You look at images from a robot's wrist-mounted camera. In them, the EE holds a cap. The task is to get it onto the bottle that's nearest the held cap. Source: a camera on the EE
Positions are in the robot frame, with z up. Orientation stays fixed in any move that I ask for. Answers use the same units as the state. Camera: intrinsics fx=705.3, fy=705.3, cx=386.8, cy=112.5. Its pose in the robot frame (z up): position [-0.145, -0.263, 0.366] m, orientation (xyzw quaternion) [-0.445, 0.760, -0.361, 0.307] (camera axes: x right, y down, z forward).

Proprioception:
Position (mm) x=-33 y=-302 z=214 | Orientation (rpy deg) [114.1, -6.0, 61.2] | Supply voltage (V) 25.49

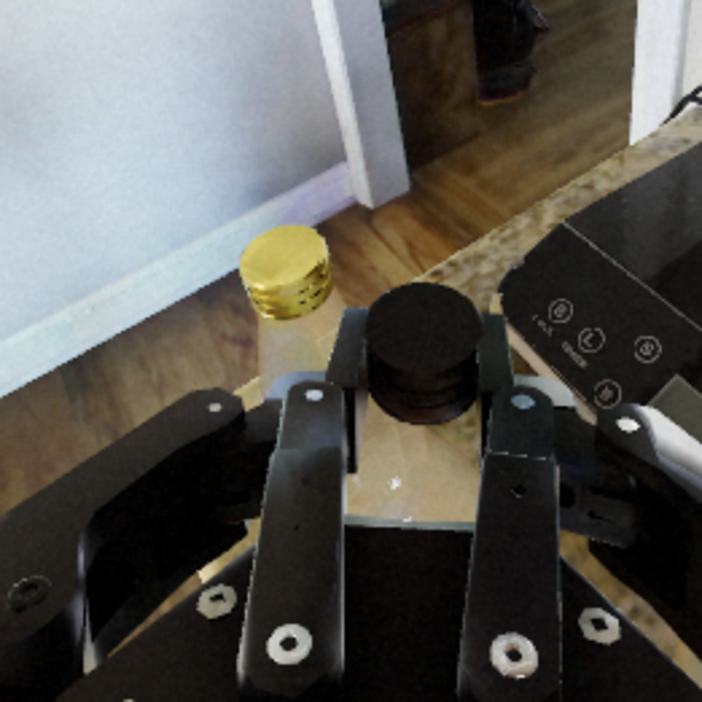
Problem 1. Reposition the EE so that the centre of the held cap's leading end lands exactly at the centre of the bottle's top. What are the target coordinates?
x=-25 y=-289 z=190
